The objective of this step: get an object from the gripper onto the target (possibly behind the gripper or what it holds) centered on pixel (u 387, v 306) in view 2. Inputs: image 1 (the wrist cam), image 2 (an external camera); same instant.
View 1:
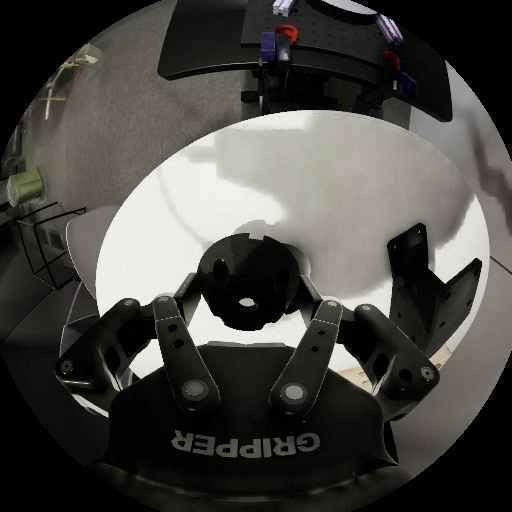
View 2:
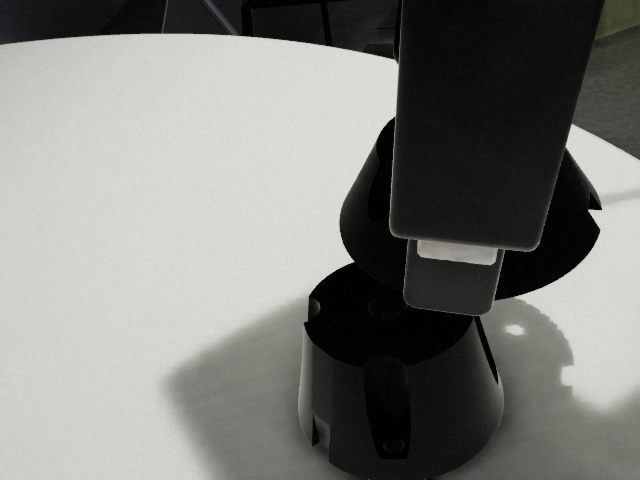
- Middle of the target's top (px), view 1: (280, 295)
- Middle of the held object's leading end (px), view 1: (248, 282)
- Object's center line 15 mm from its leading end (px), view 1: (247, 296)
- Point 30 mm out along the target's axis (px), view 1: (281, 321)
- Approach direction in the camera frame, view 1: [0.07, -0.45, 0.89]
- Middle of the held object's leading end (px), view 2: (466, 210)
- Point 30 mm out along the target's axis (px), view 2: (376, 217)
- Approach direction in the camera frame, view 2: [0.15, 0.81, 0.57]
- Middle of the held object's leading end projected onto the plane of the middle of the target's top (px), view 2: (467, 251)
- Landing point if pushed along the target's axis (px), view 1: (250, 271)
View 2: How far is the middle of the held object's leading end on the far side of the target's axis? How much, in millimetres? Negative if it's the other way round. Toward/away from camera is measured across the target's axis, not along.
22.5
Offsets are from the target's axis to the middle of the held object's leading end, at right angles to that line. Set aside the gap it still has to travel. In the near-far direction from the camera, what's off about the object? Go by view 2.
It's too far from the camera.
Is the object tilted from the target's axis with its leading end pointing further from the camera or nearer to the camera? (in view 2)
Further
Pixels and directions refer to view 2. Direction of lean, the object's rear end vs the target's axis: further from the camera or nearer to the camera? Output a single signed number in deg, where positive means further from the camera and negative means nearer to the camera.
-5
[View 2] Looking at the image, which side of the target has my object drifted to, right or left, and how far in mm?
Right, 24.0 mm
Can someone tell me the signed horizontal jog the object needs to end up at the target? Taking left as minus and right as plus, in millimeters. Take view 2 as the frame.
-24.0 mm
